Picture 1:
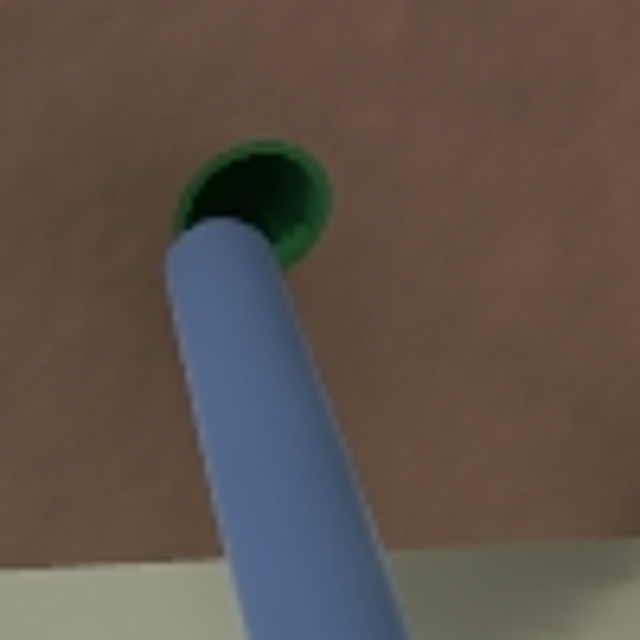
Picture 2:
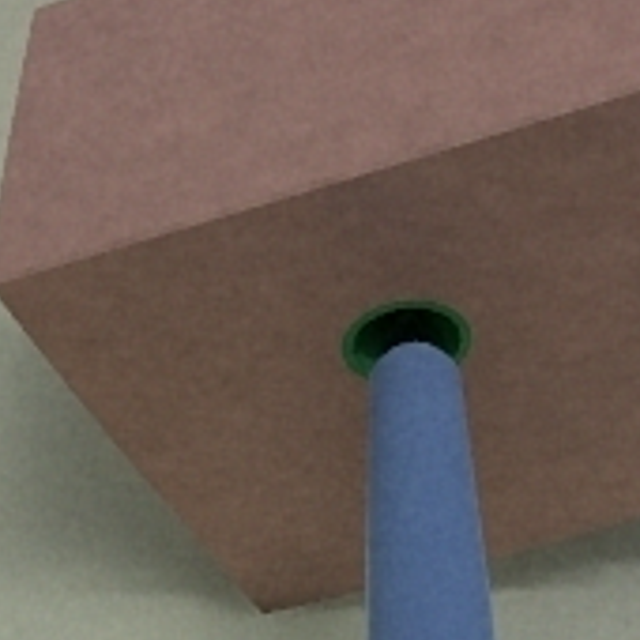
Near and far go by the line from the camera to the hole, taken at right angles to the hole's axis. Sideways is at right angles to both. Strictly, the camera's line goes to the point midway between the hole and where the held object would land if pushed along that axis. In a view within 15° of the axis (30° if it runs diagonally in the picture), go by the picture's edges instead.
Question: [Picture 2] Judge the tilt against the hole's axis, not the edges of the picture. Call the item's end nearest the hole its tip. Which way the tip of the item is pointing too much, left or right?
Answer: It points too much to the right.
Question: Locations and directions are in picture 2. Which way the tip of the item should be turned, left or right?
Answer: It should be turned to the left.
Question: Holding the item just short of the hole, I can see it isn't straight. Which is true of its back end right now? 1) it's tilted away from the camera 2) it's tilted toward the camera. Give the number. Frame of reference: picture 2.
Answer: 2
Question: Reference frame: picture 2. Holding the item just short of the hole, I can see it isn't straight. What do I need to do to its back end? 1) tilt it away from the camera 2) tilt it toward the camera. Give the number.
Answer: 1
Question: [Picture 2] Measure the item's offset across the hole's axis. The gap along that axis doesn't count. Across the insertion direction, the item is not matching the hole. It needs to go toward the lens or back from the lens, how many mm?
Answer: Back from the lens, 8.1 mm.
